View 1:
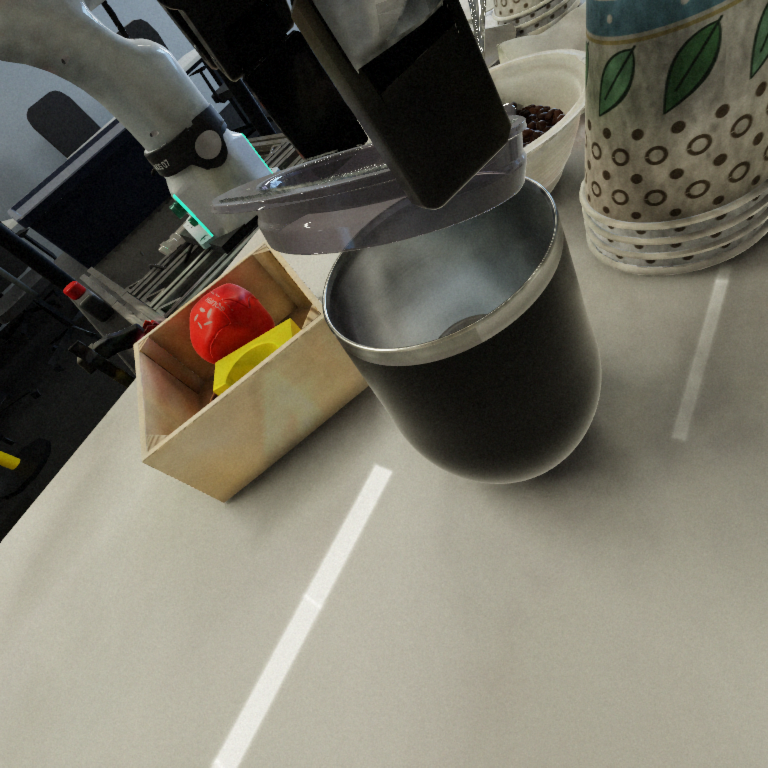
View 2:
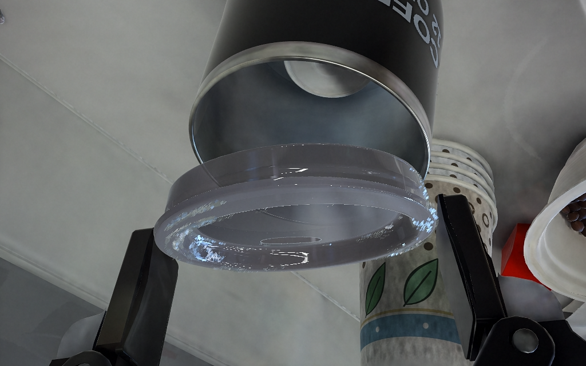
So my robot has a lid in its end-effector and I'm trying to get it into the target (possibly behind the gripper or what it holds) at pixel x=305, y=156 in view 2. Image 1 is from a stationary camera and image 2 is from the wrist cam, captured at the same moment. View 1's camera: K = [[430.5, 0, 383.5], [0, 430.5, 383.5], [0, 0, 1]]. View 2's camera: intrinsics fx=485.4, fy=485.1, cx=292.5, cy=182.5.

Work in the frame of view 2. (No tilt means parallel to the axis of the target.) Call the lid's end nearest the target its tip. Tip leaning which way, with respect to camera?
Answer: Toward the camera.

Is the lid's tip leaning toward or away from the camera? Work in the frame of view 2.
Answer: It's leaning toward the camera.

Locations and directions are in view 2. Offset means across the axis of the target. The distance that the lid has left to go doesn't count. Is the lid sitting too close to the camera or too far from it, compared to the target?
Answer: Too close

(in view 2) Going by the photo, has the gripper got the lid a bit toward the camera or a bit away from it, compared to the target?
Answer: A bit toward the camera, 4.0 mm.

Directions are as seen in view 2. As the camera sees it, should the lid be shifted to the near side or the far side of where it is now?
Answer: the far side

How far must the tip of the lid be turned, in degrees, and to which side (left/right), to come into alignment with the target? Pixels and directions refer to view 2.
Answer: 15 degrees, right
